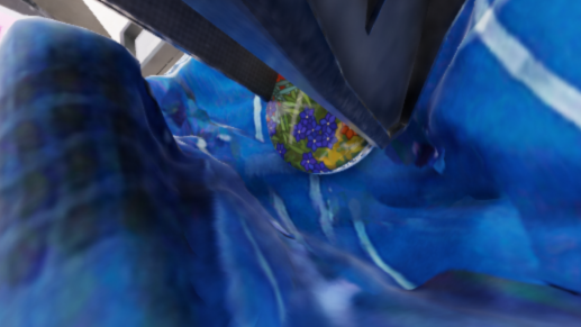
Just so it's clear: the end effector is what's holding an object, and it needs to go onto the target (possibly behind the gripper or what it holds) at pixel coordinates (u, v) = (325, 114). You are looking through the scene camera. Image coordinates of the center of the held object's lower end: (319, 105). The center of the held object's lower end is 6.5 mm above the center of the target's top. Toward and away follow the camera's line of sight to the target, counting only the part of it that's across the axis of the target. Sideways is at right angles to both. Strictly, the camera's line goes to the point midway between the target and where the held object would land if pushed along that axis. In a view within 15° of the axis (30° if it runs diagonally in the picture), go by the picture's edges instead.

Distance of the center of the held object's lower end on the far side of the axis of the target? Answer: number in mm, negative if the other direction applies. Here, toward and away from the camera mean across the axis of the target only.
-0.6
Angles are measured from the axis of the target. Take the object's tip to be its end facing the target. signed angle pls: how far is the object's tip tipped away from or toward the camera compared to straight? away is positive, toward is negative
+4°
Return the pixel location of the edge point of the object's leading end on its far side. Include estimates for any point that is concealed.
(283, 69)
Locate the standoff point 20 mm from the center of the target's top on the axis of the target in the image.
(296, 83)
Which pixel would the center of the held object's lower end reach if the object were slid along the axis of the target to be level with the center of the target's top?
(327, 114)
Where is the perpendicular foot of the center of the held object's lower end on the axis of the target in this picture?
(317, 105)
